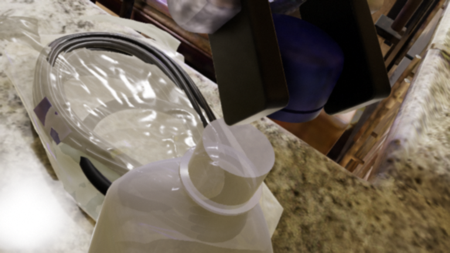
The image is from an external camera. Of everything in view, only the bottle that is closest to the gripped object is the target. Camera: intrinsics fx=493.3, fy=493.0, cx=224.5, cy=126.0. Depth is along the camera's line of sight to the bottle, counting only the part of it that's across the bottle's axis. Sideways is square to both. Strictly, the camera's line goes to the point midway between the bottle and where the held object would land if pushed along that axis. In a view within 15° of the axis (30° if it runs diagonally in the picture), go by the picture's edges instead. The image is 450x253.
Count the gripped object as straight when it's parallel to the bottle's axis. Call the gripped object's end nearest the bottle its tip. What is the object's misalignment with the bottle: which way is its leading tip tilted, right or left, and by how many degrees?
Right, 5 degrees
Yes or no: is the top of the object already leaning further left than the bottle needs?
yes
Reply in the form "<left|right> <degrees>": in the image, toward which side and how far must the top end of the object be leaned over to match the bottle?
right 5
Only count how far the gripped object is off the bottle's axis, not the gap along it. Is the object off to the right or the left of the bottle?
It's off to the right.
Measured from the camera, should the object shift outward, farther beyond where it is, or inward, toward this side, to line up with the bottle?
Inward
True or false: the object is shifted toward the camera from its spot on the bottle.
False
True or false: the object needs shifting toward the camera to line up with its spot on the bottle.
True
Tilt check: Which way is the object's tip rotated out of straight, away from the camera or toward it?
The tip is rotated 5° toward the camera.
